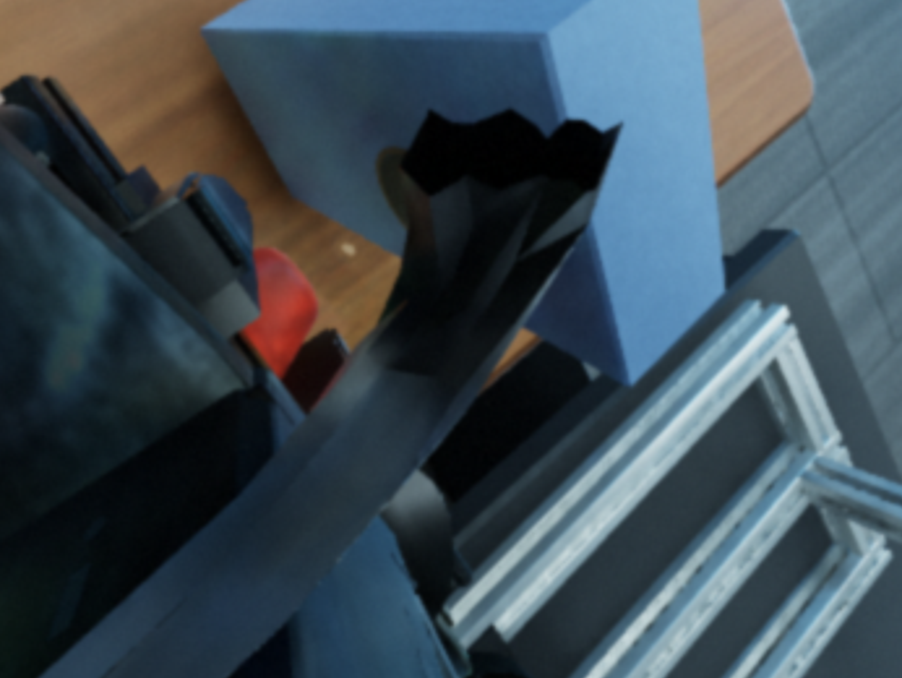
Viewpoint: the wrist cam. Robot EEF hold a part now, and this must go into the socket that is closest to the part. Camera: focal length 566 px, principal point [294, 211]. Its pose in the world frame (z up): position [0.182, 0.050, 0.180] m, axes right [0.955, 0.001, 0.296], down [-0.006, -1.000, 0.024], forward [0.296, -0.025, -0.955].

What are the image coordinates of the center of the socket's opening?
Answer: [430, 213]
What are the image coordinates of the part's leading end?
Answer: [299, 273]
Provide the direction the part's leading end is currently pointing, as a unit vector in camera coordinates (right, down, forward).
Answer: [0.77, -0.59, 0.24]
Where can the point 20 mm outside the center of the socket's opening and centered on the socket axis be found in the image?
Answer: [351, 277]
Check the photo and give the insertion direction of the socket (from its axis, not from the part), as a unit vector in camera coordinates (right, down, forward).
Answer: [0.78, -0.58, 0.23]
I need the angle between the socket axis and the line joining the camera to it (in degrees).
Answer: 66°
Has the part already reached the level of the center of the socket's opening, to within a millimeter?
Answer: no
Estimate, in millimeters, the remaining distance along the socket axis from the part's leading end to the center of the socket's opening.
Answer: 26 mm
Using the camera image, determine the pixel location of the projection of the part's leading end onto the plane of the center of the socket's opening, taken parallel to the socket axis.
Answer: [398, 195]
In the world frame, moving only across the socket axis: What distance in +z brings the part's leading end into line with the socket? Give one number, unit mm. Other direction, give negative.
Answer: 8
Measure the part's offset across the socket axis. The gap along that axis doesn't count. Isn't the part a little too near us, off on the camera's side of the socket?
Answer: No
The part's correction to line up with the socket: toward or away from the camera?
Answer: Toward
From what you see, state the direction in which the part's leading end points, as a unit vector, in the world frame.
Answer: [0.81, 0.59, -0.02]
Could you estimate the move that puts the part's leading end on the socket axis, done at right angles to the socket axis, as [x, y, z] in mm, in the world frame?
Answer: [2.5, -3.5, 8.0]
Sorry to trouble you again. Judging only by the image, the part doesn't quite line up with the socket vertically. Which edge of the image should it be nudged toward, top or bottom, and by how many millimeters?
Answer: Bottom, 7 mm
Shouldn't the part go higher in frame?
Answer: No
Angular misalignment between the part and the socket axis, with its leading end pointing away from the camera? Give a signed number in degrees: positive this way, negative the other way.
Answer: 1
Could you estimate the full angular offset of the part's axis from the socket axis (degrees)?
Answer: 1°
